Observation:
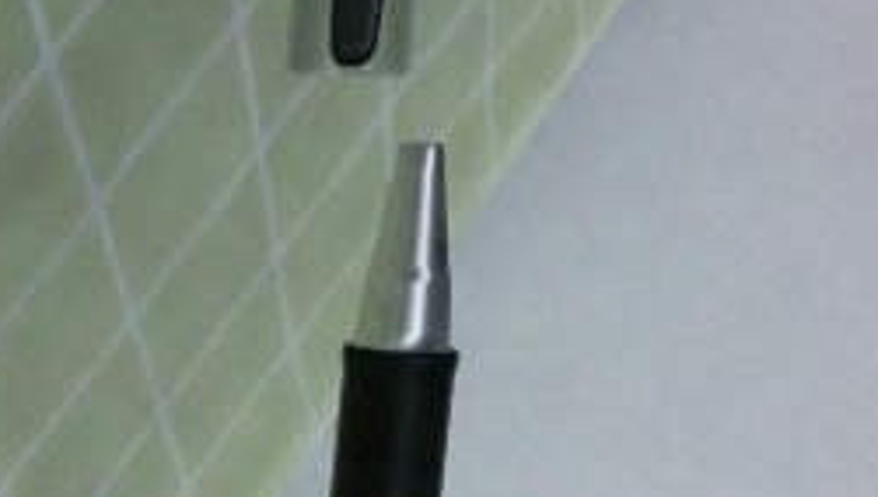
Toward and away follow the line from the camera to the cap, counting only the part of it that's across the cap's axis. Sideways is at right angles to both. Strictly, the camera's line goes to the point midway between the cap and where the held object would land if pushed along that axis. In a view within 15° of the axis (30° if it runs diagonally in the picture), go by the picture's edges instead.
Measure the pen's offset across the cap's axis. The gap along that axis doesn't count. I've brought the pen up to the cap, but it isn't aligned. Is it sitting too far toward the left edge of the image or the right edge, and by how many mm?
The right edge, 6 mm
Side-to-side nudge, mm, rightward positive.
-6 mm
